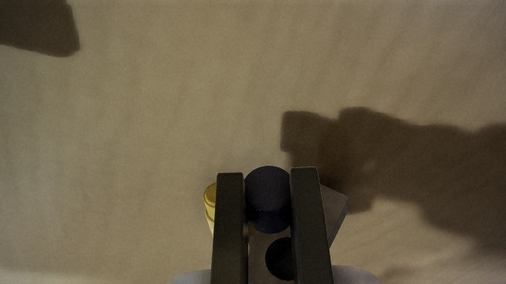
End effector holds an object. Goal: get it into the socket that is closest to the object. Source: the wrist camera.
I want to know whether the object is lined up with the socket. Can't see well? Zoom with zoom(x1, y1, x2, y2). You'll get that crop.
zoom(180, 104, 360, 284)
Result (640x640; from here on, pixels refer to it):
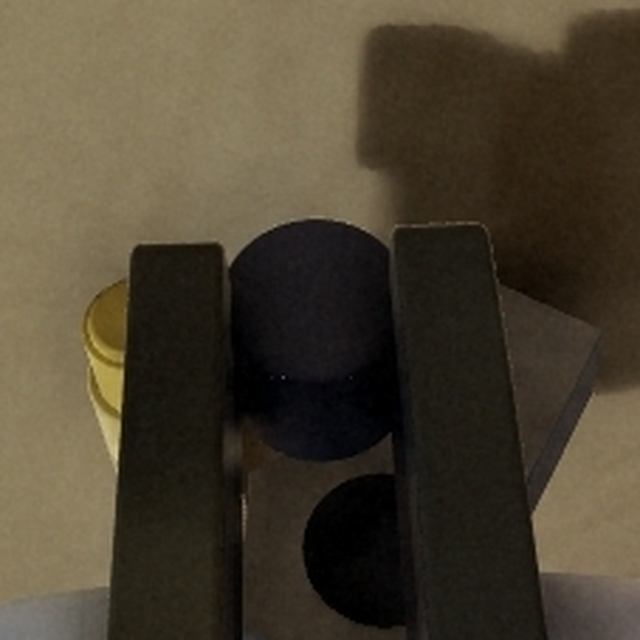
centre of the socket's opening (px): x=383, y=547
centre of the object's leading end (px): x=321, y=379
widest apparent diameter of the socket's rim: 163 px
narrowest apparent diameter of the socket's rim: 153 px
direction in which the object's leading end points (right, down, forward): [0.08, 0.61, 0.79]
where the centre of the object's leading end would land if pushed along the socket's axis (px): x=334, y=521
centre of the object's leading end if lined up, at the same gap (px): x=378, y=406

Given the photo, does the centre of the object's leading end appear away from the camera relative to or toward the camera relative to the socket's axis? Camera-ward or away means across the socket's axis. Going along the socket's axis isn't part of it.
away

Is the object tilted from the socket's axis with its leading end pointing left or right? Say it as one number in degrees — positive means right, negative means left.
-1

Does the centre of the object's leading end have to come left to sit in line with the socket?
no

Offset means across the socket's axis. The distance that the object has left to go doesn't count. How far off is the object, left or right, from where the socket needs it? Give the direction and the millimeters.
4.9 mm left

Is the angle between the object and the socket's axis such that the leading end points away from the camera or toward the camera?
away

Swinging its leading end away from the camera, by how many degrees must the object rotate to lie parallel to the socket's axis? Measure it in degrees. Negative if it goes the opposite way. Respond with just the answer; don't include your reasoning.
-5

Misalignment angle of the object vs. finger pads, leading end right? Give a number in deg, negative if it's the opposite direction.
1
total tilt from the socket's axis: 5°
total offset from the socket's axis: 0.0058 m
